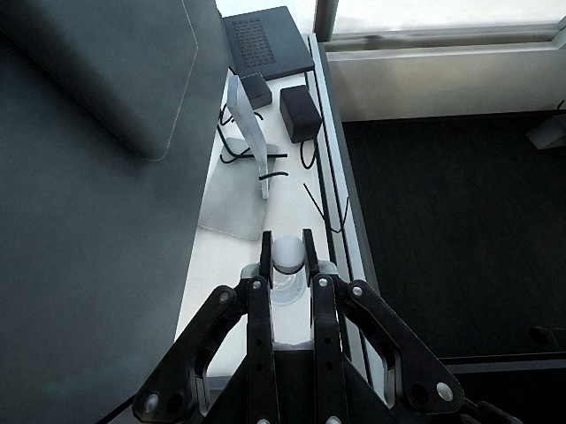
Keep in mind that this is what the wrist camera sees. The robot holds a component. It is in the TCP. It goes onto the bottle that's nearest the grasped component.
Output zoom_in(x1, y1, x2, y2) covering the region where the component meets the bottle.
zoom_in(230, 210, 330, 310)
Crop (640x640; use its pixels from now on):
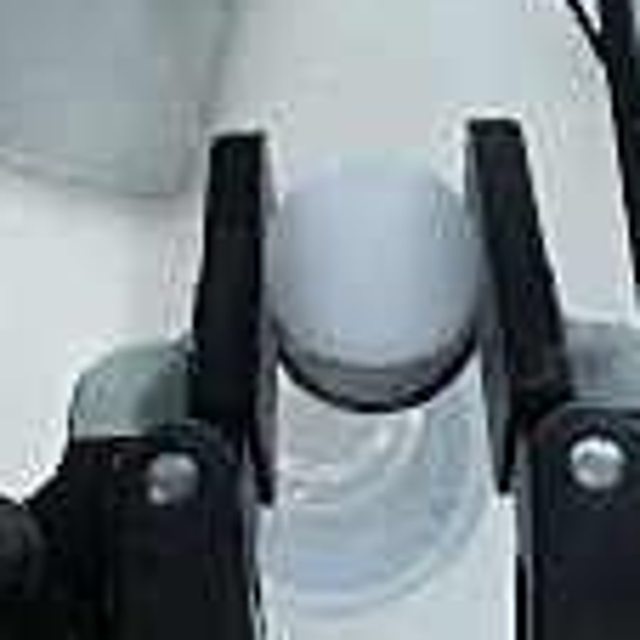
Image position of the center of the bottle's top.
[321, 398]
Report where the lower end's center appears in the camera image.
[372, 302]
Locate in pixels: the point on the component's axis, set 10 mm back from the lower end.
[372, 275]
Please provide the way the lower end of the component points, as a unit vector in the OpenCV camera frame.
[0.03, 0.51, 0.86]
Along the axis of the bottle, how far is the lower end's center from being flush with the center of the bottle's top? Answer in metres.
Hard to tell when looking along the axis: roughly 0.0170 to 0.0360 m. A look from the side would help.
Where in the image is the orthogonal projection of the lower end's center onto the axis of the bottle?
[317, 381]
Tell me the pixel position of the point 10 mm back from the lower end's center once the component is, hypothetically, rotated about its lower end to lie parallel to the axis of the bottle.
[374, 288]
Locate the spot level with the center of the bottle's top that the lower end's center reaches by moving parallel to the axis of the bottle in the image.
[369, 328]
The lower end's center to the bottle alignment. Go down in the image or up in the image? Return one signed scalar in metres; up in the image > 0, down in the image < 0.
-0.0094
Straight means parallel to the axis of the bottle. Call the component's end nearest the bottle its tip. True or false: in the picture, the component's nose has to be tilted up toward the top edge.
True
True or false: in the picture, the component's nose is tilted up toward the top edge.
False
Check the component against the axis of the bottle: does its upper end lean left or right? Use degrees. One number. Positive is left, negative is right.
1.3
